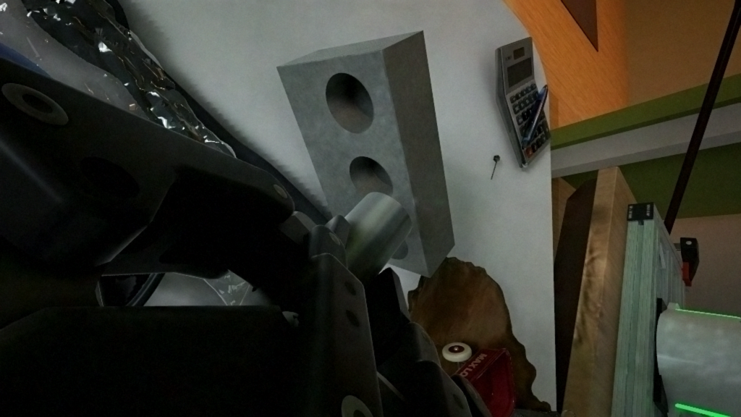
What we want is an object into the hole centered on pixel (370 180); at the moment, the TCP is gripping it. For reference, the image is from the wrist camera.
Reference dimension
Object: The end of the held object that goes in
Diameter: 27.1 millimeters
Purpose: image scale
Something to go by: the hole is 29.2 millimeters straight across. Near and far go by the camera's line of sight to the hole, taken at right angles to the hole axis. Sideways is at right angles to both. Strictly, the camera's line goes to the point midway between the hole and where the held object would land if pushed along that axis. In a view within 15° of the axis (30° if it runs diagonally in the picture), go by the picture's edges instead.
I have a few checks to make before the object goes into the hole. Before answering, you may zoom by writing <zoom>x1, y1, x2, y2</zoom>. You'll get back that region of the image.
<zoom>320, 100, 530, 310</zoom>
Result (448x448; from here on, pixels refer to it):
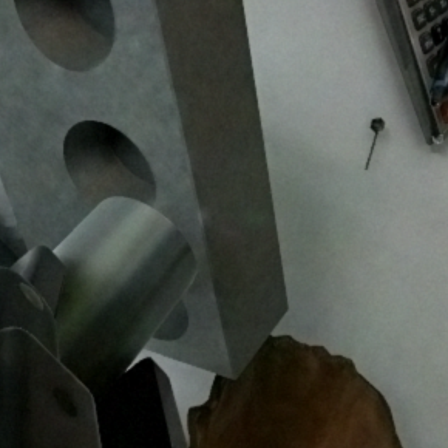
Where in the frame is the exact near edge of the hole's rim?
(135, 144)
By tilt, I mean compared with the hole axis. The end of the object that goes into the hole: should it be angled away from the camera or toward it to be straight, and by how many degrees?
Away from the camera, 5.2°
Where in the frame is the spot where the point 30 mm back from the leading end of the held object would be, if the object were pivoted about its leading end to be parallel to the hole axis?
(58, 328)
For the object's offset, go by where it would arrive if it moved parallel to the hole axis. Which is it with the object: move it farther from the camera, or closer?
Move it farther from the camera, 15.3 mm.
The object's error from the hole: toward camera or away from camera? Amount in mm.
Toward camera, 15.3 mm.
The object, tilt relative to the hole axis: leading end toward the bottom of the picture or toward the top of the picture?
Up
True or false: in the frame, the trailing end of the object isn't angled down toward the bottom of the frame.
False
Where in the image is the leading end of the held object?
(145, 242)
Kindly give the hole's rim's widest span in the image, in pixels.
116 px
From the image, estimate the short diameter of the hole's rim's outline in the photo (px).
73 px
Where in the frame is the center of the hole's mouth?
(108, 172)
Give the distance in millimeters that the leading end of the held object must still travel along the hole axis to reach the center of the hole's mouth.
17.6 mm
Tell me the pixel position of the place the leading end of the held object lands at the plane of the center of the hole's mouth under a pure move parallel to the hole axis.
(188, 200)
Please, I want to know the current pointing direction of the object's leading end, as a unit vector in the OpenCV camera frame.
[0.58, -0.64, 0.50]
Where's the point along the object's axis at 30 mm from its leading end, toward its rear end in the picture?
(62, 339)
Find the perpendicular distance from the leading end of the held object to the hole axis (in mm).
23.8 mm
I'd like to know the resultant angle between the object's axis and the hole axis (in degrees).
6.8 degrees
